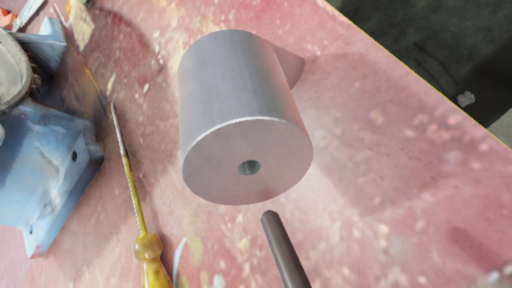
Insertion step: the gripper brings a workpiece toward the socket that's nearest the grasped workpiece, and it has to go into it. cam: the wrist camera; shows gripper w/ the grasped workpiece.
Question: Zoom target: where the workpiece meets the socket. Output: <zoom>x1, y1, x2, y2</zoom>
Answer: <zoom>150, 78, 360, 288</zoom>
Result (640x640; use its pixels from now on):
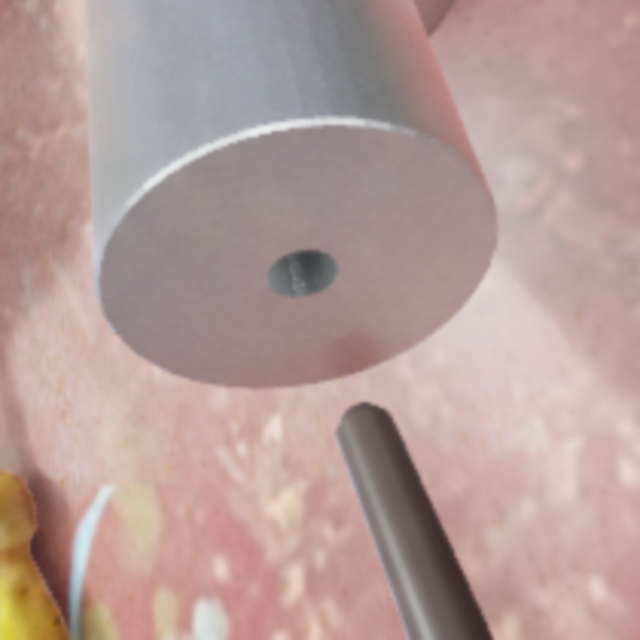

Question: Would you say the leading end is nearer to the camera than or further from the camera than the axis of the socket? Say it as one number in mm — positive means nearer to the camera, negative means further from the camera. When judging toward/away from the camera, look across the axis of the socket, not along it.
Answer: -4.3

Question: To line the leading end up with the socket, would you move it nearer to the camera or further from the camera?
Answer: nearer

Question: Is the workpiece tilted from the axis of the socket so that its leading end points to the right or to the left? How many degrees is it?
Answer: left, 8°

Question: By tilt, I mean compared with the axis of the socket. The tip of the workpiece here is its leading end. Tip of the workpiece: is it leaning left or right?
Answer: Left.

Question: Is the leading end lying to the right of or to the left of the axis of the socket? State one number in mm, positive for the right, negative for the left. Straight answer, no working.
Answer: +2.9
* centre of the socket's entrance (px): [302, 274]
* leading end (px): [358, 413]
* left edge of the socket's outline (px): [266, 282]
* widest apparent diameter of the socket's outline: 72 px
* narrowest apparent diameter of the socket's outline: 45 px
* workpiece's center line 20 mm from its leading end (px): [423, 574]
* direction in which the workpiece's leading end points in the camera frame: [-0.30, -0.65, 0.69]
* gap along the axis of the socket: 17.8 mm
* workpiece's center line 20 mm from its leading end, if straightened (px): [399, 585]
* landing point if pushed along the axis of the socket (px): [329, 290]
